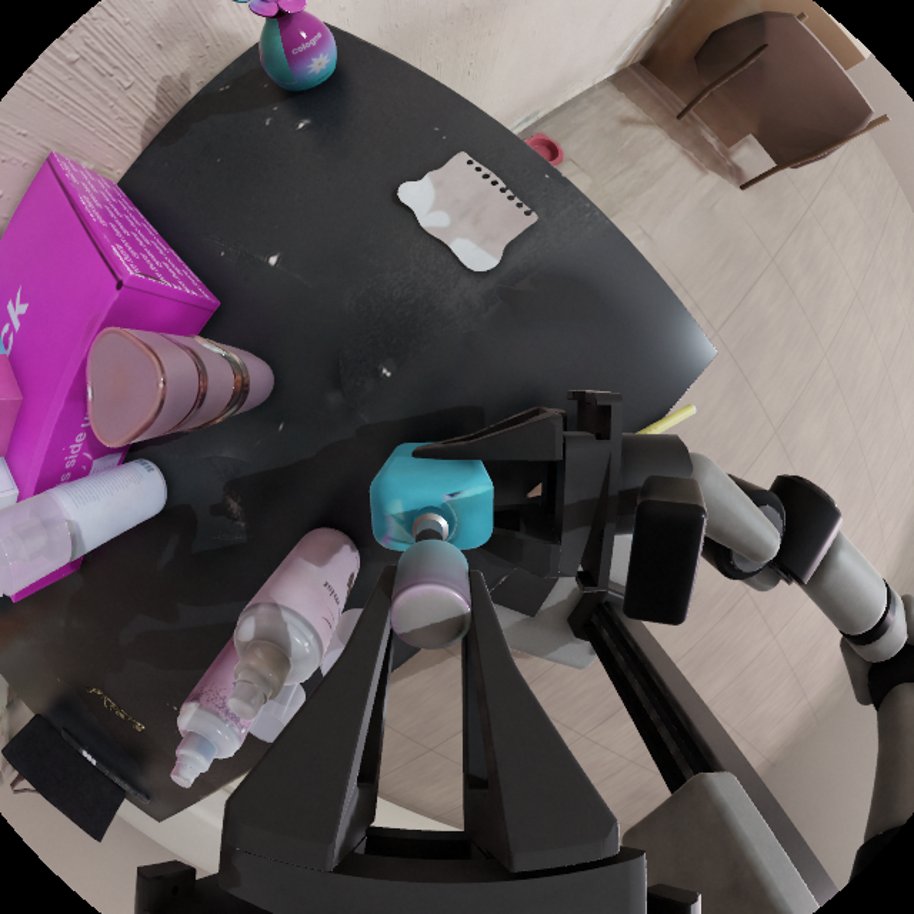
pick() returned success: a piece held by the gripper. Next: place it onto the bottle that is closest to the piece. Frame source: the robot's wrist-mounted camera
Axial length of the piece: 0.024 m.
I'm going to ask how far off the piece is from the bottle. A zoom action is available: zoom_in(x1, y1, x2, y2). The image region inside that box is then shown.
zoom_in(360, 480, 510, 630)
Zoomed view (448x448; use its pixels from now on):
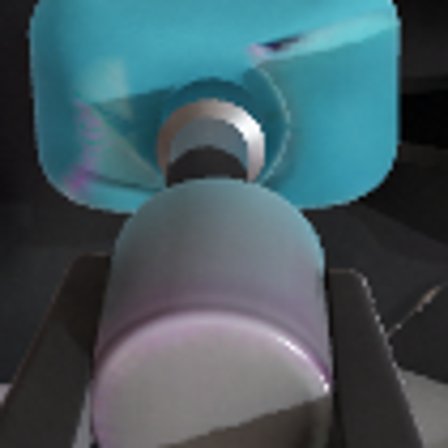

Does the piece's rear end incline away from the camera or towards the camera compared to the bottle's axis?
Away

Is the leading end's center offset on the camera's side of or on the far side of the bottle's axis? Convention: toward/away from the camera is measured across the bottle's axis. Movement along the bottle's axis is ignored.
Camera's side

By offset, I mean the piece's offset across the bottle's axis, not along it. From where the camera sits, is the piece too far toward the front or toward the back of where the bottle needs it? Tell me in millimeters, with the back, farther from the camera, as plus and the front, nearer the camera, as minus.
-0.8 mm

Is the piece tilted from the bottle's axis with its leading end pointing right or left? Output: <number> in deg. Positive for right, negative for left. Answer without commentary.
1

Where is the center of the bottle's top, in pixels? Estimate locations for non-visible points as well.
(207, 185)

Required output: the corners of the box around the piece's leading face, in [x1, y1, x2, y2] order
[112, 178, 323, 357]

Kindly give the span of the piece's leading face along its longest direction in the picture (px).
212 px

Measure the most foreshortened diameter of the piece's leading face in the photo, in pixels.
179 px

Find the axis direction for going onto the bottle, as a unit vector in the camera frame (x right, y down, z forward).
[-0.04, -0.19, 0.98]

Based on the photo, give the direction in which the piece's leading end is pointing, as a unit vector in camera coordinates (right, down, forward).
[-0.02, -0.25, 0.97]

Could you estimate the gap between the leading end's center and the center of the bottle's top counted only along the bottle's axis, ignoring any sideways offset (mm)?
24.2 mm

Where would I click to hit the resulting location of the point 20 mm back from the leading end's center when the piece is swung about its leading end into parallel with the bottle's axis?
(214, 377)

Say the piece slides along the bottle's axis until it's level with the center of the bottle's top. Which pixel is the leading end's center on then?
(221, 179)
